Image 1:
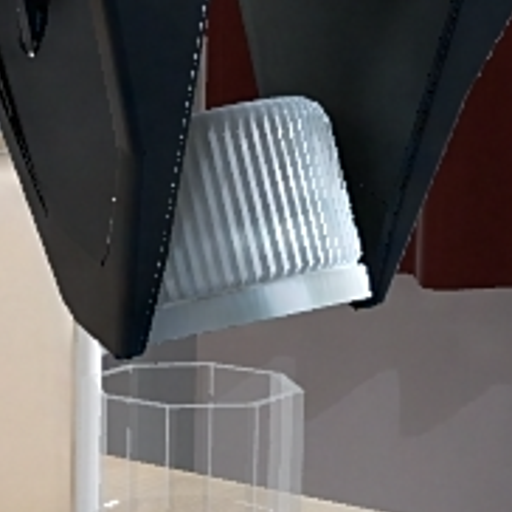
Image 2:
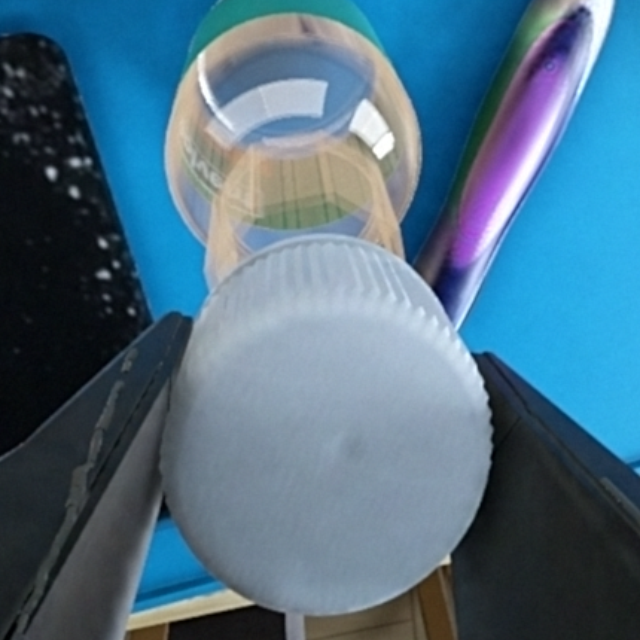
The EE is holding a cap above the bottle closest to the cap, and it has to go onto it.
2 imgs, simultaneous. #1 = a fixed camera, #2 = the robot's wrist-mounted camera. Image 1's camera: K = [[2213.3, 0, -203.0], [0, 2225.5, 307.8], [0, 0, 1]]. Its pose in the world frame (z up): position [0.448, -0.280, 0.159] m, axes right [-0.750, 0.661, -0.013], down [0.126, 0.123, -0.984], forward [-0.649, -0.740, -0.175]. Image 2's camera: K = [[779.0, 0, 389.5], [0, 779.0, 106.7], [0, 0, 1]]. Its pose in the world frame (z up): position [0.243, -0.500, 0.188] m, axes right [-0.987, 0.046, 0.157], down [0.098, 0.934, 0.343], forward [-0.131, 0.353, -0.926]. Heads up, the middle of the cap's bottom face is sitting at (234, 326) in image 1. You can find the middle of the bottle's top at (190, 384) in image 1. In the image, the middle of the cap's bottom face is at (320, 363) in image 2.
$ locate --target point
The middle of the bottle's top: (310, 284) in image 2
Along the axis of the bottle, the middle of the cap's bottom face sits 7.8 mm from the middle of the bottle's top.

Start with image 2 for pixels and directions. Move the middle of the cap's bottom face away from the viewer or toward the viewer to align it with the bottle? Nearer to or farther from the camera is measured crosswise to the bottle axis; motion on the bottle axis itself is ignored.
Toward

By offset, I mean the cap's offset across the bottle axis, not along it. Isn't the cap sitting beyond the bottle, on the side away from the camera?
Yes

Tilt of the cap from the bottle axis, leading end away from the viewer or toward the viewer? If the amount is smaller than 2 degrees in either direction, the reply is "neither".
Away

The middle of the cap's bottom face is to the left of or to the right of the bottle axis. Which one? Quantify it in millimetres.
Right, 0.1 mm

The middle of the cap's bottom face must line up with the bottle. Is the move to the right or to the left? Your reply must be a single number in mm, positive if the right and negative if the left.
-0.1
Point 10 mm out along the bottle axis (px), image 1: (191, 301)
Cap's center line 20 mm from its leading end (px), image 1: (196, 159)
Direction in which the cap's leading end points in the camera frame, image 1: [0.21, 0.98, -0.05]
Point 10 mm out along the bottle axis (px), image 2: (315, 332)
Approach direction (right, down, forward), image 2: [-0.16, -0.34, 0.93]
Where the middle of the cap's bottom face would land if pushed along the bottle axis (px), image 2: (316, 324)
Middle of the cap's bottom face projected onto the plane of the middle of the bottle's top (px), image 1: (232, 391)

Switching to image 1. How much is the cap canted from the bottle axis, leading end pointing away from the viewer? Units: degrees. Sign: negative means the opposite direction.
-11

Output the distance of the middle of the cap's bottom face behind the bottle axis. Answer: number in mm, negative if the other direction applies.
-3.6

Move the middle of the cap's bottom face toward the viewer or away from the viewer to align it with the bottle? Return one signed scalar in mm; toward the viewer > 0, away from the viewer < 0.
-3.6
